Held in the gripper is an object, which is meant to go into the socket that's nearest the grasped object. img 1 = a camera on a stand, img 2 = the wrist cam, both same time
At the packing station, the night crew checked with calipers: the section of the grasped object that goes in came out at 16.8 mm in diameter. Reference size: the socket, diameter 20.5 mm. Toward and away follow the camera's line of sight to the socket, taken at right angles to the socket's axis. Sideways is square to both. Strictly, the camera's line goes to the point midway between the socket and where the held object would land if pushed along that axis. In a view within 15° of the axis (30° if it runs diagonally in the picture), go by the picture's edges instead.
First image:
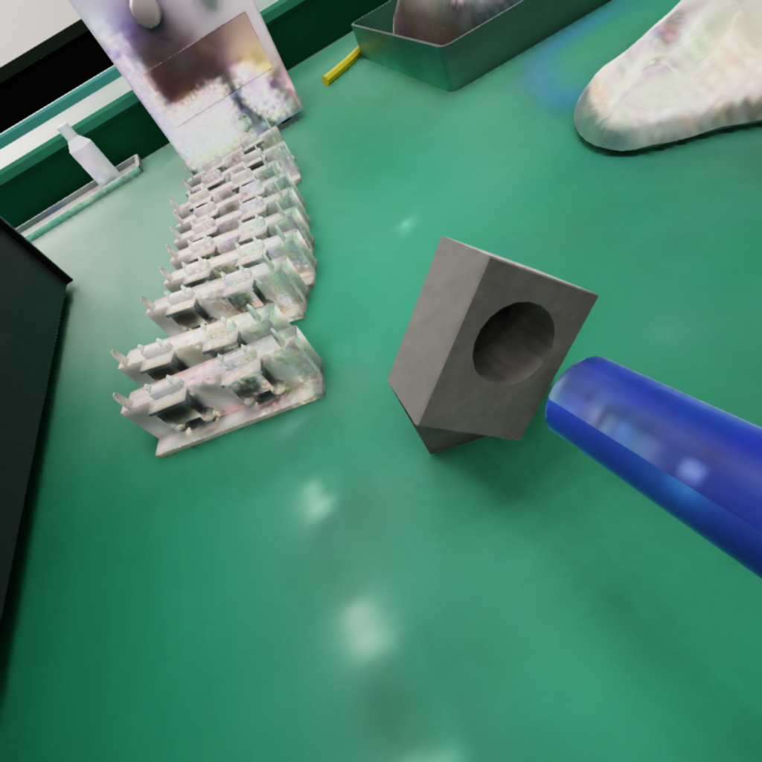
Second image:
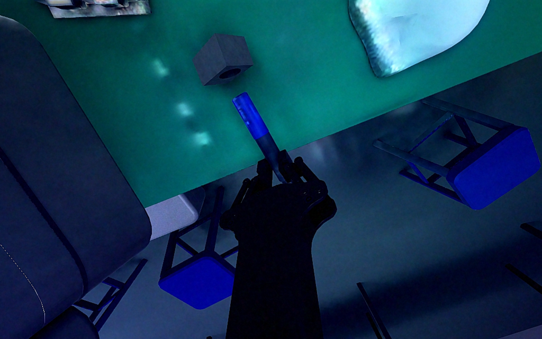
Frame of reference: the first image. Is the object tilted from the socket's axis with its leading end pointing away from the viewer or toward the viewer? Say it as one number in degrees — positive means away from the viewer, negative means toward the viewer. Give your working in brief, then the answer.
If it were straight, the object would be seen about 50° from end-on
It's seen about 61° from end-on
Its back end leans 61 - 50 = 11° away from the viewer, so its leading end points toward the viewer
=> -11

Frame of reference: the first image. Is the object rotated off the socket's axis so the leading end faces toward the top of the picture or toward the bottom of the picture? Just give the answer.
down

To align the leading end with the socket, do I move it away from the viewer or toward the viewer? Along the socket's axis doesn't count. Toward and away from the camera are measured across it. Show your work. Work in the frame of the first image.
The first image: leading end at [573, 393], socket at [514, 346]
The second image: leading end at [238, 95], socket at [230, 73]
Let g be the gap along the axis, d the offset away from the first image's camera, and s the offset downward in the first image
s ≈ 0.7 mm
In the first image it looks 14.2 mm out along the axis: 0.66 g + 0.75 d = 14.2
In the second image it looks 19.2 mm out along the axis: 0.96 g + 0.23 d + 0.14 s = 19.2
Solving: g = 19.5 mm, d = 1.8 mm
=> toward
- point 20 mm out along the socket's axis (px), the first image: [572, 387]
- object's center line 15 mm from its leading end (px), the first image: [649, 436]
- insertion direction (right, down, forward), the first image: [-0.28, -0.46, 0.84]
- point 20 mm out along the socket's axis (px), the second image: [238, 96]
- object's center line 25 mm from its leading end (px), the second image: [252, 119]
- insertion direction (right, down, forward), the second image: [-0.34, -0.91, -0.23]
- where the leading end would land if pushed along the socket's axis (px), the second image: [230, 74]
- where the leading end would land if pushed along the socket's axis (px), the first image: [517, 352]

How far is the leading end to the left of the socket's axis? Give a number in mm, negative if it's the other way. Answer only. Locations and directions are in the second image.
-0.4

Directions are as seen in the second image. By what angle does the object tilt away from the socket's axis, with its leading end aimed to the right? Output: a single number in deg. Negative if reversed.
-10
